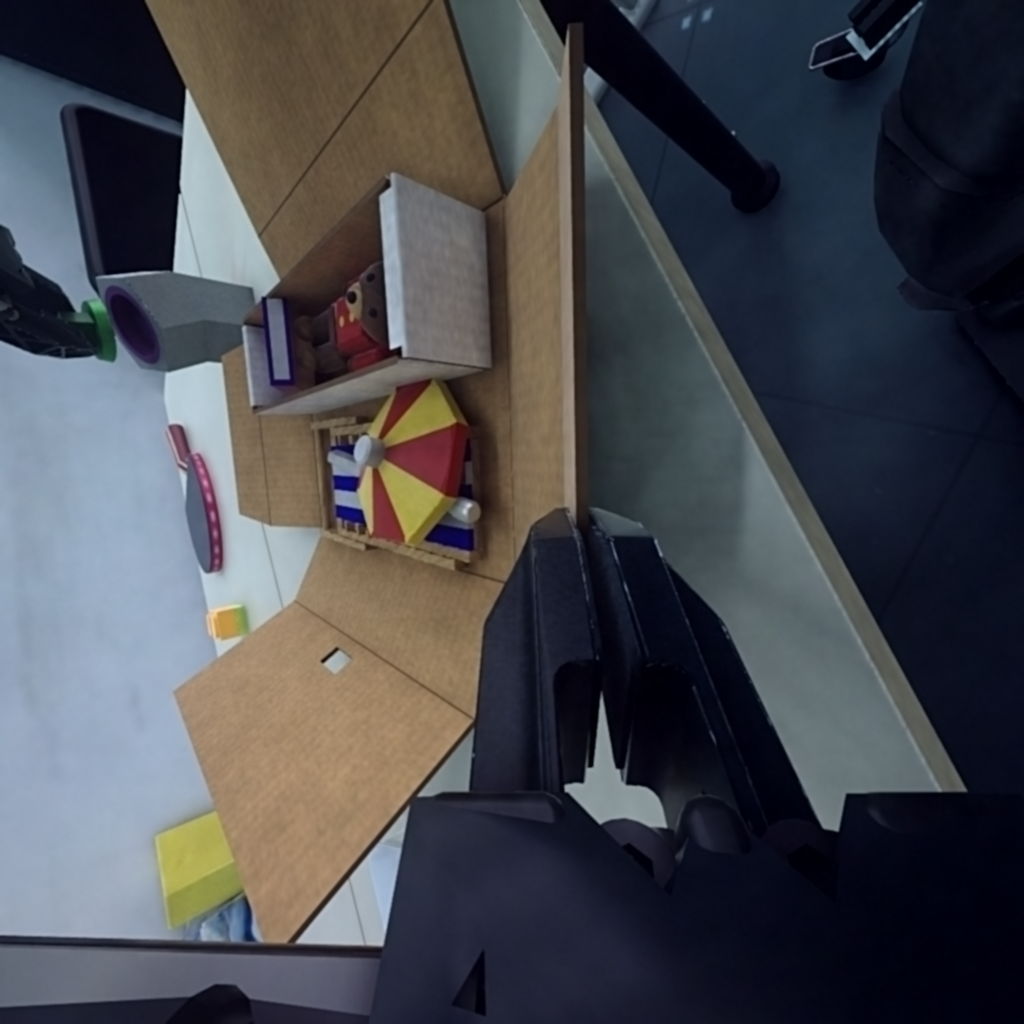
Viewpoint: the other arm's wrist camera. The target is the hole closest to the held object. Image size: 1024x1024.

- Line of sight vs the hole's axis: 66°
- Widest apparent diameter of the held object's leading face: 66 px
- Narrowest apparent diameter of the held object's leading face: 18 px
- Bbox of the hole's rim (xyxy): [110, 293, 154, 357]
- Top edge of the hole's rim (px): (115, 293)
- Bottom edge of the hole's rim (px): (149, 357)
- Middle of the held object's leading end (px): (105, 331)
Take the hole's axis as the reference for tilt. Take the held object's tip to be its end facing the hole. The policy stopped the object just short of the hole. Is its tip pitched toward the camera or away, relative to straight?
Its tip is pitched toward the camera.
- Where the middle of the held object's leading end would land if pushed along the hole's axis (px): (130, 326)
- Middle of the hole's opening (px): (132, 326)
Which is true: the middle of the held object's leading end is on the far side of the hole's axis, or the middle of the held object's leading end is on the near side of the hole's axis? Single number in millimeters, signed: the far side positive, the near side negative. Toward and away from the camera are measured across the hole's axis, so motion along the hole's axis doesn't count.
2
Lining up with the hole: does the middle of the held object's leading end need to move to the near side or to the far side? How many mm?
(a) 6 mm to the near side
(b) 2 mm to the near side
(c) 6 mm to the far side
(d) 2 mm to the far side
b
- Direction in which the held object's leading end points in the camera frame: [0.59, -0.25, 0.77]
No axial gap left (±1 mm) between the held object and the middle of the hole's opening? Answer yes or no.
No
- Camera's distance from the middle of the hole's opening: 45.0 cm
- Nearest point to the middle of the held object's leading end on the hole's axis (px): (107, 331)
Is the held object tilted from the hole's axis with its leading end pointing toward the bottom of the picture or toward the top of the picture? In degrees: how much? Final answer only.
15° down
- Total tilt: 17°
